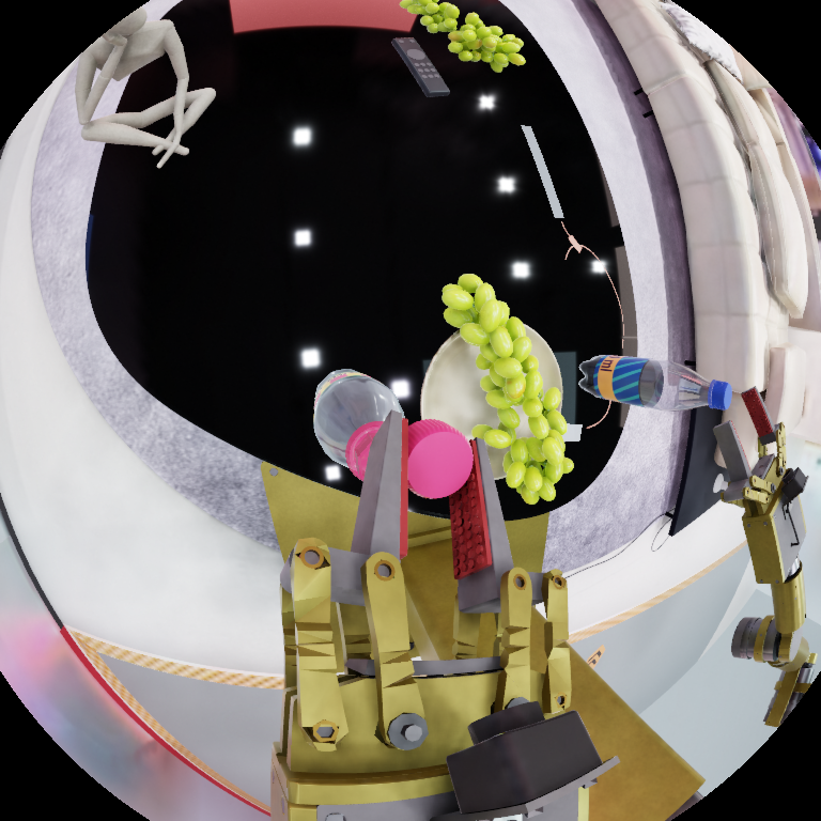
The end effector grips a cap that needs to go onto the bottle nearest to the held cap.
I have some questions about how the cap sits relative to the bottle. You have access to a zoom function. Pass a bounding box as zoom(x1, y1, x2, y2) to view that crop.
zoom(270, 280, 500, 510)
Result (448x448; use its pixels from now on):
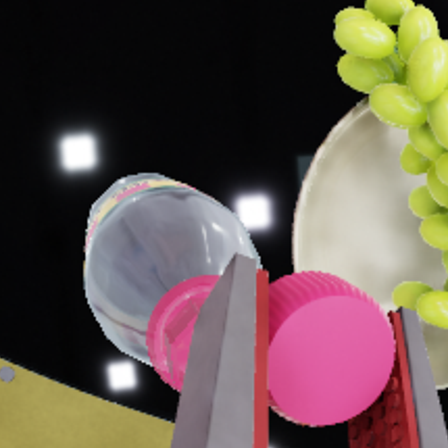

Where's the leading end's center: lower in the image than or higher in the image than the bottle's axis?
higher

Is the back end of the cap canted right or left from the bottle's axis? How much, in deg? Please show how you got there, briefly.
Leading end at (306, 338)
10 mm back along its center line: (322, 352)
If it were straight, that would be at (322, 352)
The difference has a component of 0.0 px right
At about 4.62 px/mm, that's 0.0 / 4.62 = 0.0 mm
Its back end leans asin(0.0 / 10) = 0° that way
Final answer: 0°
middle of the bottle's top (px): (223, 359)
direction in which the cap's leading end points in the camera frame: [-0.27, -0.18, 0.95]
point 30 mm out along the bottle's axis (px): (256, 410)
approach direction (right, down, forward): [-0.27, -0.17, 0.95]
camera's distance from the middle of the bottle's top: 14.9 cm
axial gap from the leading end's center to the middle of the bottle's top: 9.0 mm
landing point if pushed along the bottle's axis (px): (293, 326)
